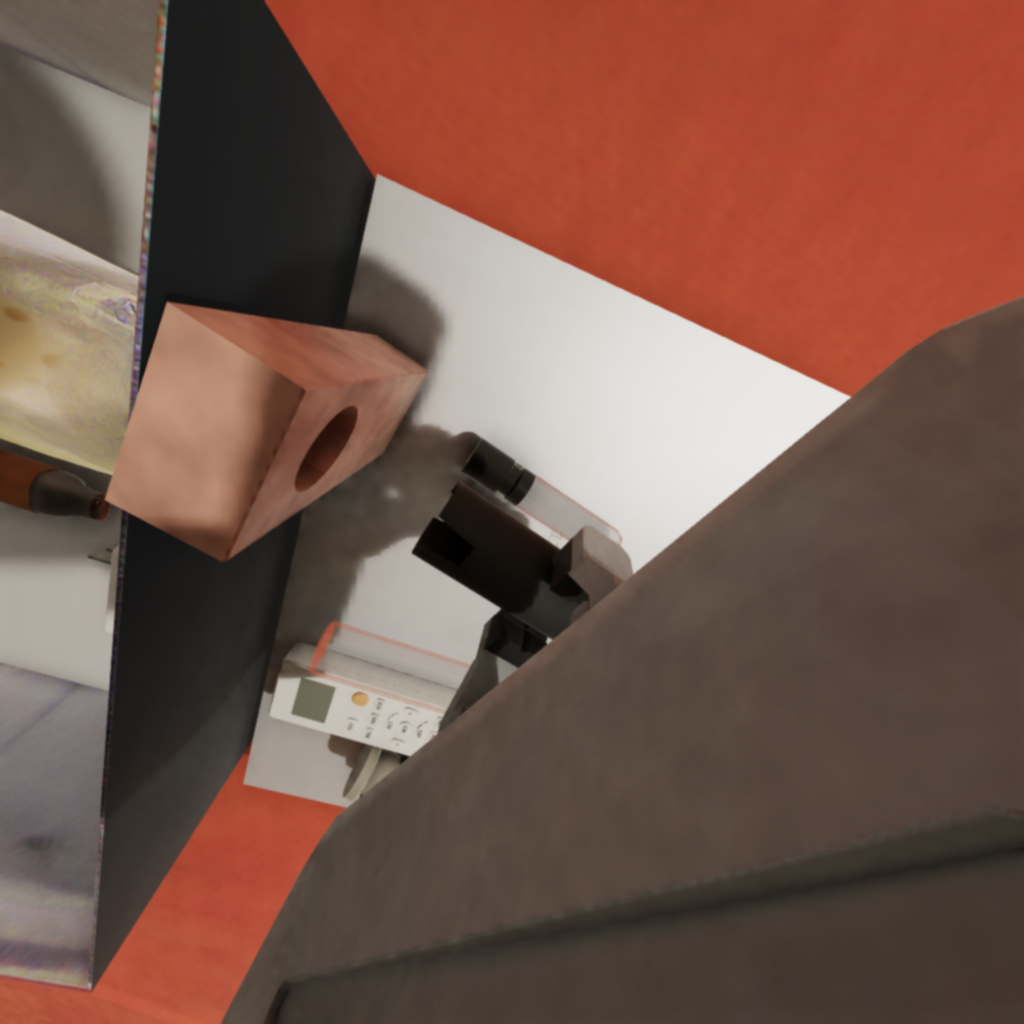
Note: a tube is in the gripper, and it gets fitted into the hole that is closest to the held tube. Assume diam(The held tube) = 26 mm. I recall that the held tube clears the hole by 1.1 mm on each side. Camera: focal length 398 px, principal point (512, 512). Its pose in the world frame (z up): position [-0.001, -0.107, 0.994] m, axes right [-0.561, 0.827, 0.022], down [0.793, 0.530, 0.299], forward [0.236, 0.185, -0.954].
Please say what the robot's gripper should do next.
Move the tube 4.2 mm towards the camera. Then push it straight in.

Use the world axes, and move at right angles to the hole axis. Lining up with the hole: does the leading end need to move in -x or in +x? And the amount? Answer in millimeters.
1.9 mm -x

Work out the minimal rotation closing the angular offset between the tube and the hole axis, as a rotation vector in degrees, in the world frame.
[0, 0, 1]

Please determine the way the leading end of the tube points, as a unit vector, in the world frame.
[-0.03, -1.00, 0.00]

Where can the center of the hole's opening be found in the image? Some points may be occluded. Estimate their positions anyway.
(328, 449)

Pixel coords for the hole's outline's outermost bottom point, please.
(298, 492)

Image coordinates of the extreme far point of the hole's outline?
(338, 455)

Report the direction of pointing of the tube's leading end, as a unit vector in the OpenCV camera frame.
[-0.81, -0.55, -0.19]

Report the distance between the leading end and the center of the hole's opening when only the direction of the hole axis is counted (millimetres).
34.9

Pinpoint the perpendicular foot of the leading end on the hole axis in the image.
(436, 515)

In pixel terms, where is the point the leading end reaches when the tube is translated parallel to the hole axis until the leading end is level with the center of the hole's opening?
(330, 452)
